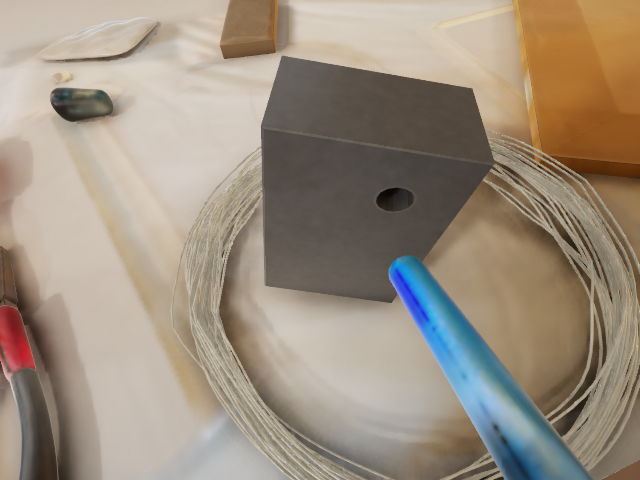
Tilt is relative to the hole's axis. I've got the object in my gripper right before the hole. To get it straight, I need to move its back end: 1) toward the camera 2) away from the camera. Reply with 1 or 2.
2
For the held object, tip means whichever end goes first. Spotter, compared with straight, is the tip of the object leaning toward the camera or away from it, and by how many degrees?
Away from the camera, 25°
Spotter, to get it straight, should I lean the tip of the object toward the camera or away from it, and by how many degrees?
Toward the camera, 25°
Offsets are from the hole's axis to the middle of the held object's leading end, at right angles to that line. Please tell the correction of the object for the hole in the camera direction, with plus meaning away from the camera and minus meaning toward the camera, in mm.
+2.9 mm
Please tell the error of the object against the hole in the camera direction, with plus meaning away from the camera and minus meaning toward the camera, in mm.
-2.9 mm
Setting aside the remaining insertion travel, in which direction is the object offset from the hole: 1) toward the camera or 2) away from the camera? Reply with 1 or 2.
1
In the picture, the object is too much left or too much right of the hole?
Too much right
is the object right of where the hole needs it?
yes
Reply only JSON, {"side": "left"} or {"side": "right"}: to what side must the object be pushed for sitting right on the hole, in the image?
{"side": "left"}
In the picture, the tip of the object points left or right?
left
